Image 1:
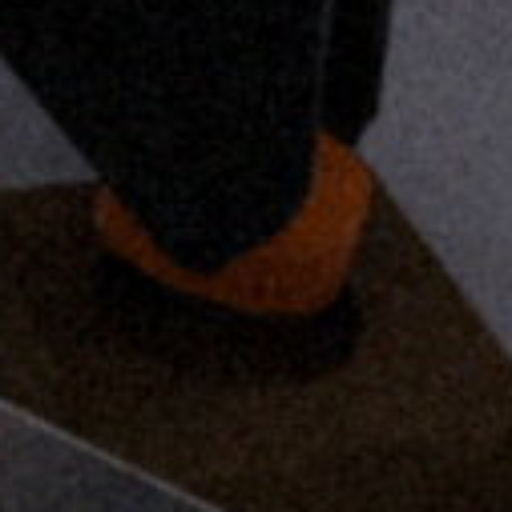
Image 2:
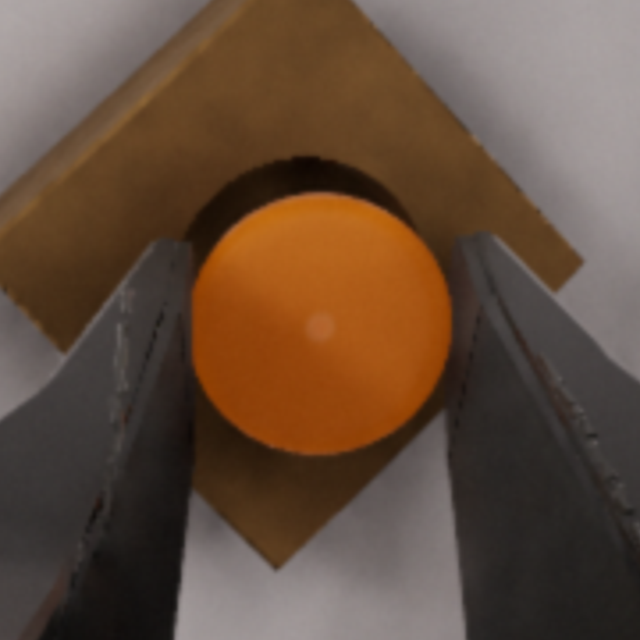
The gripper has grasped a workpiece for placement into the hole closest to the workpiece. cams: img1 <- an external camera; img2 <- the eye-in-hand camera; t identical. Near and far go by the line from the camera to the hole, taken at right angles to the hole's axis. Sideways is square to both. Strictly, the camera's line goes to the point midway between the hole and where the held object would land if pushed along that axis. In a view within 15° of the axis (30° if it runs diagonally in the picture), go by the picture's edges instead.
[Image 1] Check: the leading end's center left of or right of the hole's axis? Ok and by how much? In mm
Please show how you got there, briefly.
Leading end at (216, 253), hole at (230, 300)
Gap along the axis ≈ 4.5 mm
Pushed straight in, it lands at (209, 294)
Its miss has a component of 21.6 px left
Scale that way ≈ 11.96 px/mm
Offset = 21.6 / 11.96 = 1.8 mm
Answer: 1.8 mm left
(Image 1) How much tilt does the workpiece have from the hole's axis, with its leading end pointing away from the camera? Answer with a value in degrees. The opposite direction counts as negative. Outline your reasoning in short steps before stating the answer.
If it were straight, the workpiece would be seen about 53° from end-on
It's seen about 69° from end-on
Its back end leans 69 - 53 = 16° farther from the camera, so its leading end points closer to the camera
Answer: -16
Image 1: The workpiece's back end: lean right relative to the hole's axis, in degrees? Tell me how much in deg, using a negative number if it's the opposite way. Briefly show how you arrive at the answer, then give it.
Leading end at (216, 253)
10 mm back along its center line: (252, 148)
If it were straight, that would be at (234, 157)
The difference has a component of 16.3 px right
At about 12.42 px/mm, that's 16.3 / 12.42 = 1.3 mm
Its back end leans asin(1.3 / 10) = 7° that way, so its leading end points left
Answer: 7
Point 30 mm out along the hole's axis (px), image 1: (286, 4)
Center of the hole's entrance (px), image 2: (301, 289)
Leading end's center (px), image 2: (318, 316)
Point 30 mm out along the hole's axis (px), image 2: (422, 341)
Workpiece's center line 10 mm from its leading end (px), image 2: (320, 326)
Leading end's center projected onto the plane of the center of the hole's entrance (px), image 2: (302, 309)
